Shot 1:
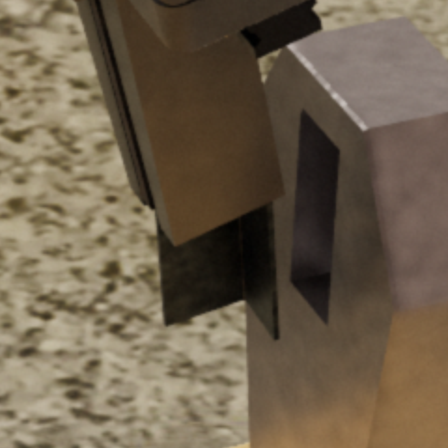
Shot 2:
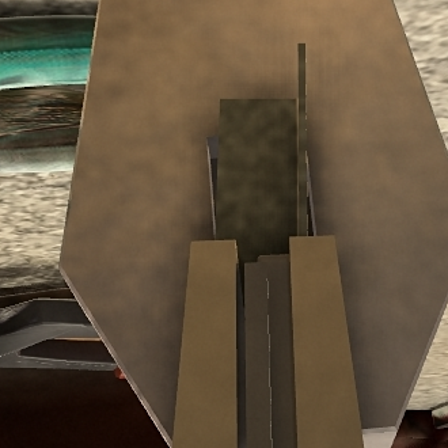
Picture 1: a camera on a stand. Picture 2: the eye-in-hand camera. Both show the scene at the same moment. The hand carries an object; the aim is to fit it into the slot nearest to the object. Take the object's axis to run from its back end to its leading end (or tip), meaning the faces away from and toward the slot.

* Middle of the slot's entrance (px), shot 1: (314, 217)
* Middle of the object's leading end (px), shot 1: (259, 244)
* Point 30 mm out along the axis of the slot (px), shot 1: (93, 265)
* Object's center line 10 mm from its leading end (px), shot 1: (187, 269)
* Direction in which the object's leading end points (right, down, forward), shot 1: [0.89, -0.32, 0.34]
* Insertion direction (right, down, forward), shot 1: [0.88, -0.20, 0.42]
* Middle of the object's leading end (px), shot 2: (261, 206)
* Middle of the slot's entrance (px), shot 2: (266, 248)
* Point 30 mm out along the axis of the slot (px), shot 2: (259, 151)
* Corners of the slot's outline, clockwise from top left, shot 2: (206, 137), (304, 128), (332, 369), (225, 379)
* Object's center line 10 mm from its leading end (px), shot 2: (258, 160)
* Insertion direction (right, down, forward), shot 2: [0.06, 0.48, 0.87]
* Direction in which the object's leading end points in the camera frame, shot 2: [0.07, 0.60, 0.80]
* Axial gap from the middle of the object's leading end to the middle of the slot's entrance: 0.7 cm
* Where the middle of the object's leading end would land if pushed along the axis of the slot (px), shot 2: (263, 227)
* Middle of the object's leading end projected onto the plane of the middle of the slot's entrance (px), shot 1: (313, 232)

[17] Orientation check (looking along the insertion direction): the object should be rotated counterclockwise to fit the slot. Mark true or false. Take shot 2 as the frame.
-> True

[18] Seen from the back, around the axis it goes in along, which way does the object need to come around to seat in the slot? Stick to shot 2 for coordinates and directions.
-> Counterclockwise

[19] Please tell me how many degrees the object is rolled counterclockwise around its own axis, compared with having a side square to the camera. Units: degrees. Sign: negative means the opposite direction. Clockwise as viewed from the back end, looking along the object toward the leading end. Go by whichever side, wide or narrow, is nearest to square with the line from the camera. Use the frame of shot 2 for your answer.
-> -4.6

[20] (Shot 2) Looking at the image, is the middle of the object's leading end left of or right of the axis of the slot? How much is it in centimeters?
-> 0.0 cm

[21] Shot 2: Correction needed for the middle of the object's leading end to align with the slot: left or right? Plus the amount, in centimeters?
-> 0.0 cm

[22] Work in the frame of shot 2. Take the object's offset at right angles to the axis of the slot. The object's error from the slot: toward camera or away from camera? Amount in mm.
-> Away from camera, 2 mm.

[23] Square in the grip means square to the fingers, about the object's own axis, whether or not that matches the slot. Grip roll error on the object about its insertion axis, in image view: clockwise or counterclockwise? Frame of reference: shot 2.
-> clockwise

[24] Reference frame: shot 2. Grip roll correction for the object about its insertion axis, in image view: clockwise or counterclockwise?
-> counterclockwise

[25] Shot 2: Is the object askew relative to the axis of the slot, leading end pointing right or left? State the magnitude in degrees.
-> 0.0 degrees

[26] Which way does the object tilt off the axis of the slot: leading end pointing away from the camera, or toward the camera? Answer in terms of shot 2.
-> Toward

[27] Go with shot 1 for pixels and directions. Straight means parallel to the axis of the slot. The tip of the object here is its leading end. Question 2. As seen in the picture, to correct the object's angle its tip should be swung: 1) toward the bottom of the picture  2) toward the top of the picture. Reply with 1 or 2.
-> 1
